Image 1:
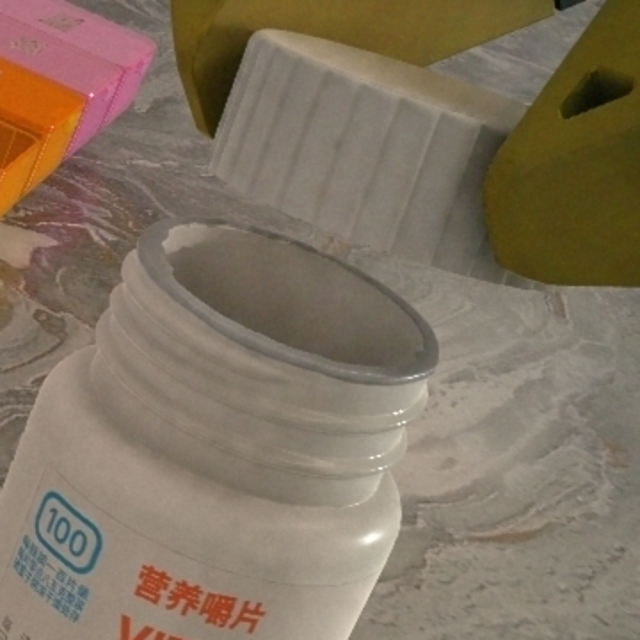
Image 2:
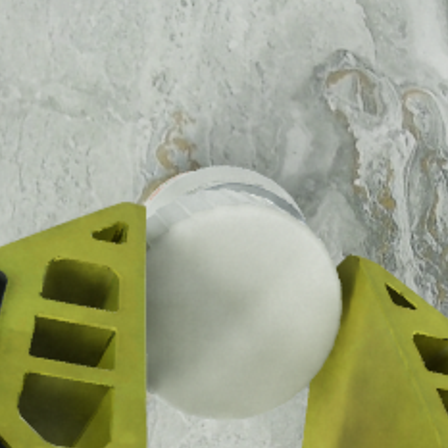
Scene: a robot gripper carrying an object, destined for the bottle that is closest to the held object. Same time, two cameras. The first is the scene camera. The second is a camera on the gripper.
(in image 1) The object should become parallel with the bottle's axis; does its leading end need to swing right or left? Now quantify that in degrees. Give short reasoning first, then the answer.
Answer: Leading end at [388, 222]
10 mm back along its center line: [420, 134]
If it were straight, that would be at [426, 139]
The difference has a component of 6.8 px left
At about 9.47 px/mm, that's 6.8 / 9.47 = 0.7 mm
Its back end leans asin(0.7 / 10) = 4° that way, so its leading end points right
Answer: Left, 4°
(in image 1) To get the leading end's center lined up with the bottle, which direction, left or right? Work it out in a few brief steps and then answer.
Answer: Leading end at [388, 222], bottle at [291, 292]
Gap along the axis ≈ 11.1 mm
Pushed straight on, it lands at [349, 311]
Its miss has a component of 59.9 px right
Scale that way ≈ 9.18 px/mm
Offset = 59.9 / 9.18 = 6.5 mm
Answer: Left
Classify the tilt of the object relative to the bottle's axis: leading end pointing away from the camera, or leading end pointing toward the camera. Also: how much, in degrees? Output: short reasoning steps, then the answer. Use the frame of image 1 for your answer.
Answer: Leading end at [388, 222]
10 mm back along its center line: [420, 134]
If it were straight, that would be at [426, 139]
The difference has a component of 4.2 px away from the camera
At about 2.54 px/mm, that's 4.2 / 2.54 = 1.7 mm
Its back end leans asin(1.7 / 10) = 10° that way, so its leading end points toward the camera
Answer: Toward, 10°
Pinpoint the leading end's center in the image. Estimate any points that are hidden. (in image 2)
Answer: [216, 294]
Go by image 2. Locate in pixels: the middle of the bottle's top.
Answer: [236, 267]
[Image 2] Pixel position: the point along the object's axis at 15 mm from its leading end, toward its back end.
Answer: [236, 318]
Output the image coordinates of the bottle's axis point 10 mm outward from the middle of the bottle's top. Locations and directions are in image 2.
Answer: [243, 273]
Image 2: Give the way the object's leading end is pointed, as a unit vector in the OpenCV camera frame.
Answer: [-0.27, -0.34, 0.90]
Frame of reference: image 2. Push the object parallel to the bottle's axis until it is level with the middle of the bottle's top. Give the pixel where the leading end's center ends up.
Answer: [210, 285]
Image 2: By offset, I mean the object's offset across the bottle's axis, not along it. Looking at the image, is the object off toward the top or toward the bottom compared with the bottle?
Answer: It's off toward the bottom of the image.
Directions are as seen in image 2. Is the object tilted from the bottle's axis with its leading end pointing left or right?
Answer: Left
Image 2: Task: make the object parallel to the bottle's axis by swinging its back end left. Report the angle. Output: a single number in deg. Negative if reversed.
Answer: 7
